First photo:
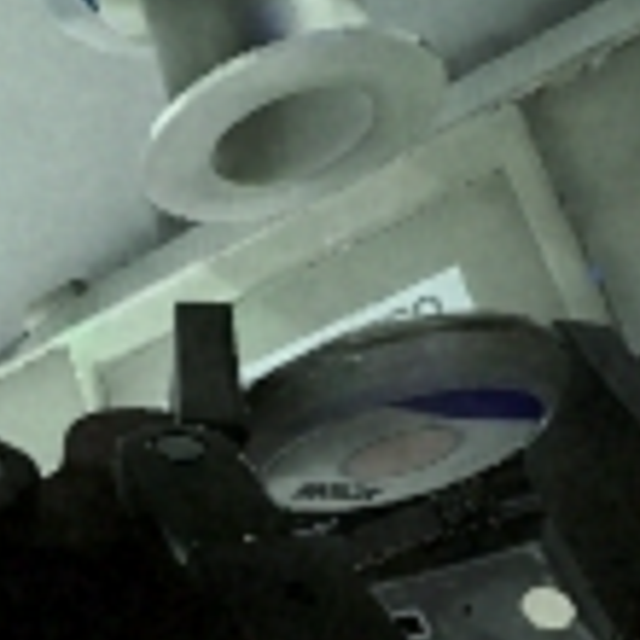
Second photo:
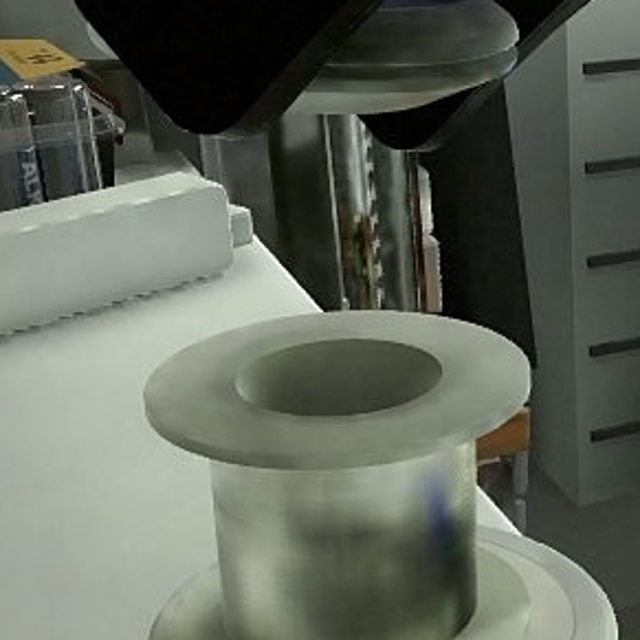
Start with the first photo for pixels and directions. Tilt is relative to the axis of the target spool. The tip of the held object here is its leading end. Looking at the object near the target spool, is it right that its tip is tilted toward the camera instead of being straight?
No

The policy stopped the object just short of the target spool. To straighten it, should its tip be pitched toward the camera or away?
Its tip should be pitched toward the camera.
